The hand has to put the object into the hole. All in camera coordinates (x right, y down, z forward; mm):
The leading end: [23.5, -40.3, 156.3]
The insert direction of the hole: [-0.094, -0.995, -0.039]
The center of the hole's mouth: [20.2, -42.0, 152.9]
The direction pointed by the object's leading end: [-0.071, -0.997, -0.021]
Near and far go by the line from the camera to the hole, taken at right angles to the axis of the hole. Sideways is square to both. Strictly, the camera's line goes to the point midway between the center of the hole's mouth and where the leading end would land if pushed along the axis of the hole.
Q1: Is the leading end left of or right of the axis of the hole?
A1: right
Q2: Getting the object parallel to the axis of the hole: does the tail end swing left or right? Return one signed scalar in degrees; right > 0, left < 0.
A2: 1
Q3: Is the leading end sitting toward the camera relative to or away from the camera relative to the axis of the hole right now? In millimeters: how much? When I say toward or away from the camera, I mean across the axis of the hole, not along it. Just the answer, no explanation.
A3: away, 3.8 mm
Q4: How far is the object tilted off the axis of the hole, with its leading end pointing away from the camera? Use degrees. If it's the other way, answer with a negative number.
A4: 1
